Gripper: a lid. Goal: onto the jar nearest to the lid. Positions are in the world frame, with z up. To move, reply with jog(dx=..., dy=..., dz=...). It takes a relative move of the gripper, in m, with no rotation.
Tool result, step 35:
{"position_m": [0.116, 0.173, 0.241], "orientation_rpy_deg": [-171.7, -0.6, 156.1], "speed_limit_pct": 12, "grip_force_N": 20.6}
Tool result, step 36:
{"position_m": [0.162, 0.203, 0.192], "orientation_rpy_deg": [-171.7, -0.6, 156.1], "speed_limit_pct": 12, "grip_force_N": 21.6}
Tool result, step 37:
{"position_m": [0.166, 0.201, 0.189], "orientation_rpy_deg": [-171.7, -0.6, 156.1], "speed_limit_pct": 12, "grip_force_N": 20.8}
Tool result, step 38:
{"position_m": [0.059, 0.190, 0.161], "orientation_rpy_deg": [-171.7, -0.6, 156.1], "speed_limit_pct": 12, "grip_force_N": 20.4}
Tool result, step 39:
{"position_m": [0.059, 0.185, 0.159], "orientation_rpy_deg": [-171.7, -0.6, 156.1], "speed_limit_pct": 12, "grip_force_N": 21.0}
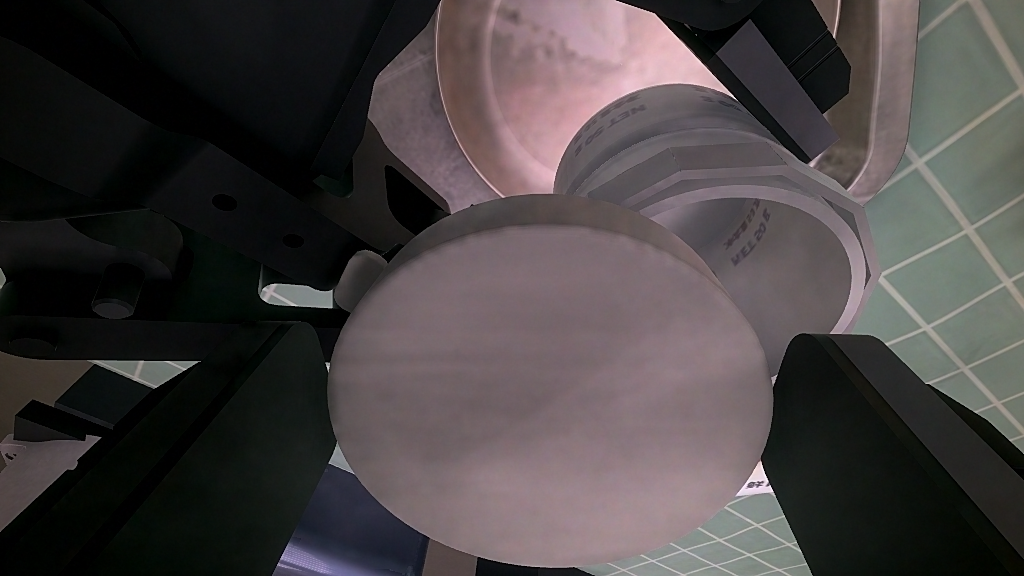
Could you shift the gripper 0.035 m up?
jog(dx=0.000, dy=0.000, dz=0.035)
